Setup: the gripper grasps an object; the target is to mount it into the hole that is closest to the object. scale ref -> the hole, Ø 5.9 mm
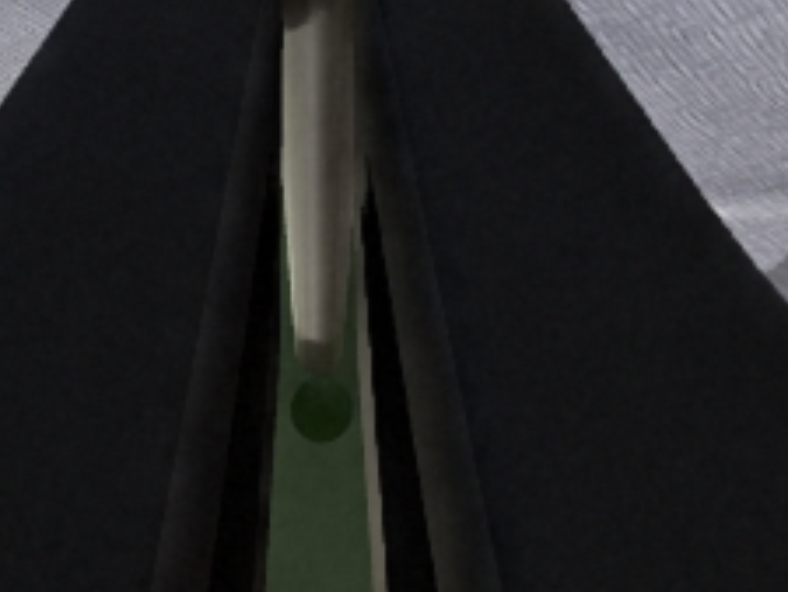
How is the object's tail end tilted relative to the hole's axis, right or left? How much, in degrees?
1 degree left

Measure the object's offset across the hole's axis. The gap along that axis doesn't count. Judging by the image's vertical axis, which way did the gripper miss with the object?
Up

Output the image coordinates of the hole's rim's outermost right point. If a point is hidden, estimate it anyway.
(353, 409)

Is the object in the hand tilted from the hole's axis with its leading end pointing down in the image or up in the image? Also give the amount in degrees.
2 degrees up

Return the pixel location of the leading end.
(319, 354)

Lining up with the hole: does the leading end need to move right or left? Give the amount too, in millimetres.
0 mm

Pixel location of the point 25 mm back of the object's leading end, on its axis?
(319, 274)

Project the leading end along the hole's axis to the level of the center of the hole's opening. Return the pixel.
(319, 362)

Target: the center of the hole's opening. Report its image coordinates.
(321, 409)

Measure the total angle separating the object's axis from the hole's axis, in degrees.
2

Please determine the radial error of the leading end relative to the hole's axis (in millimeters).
4
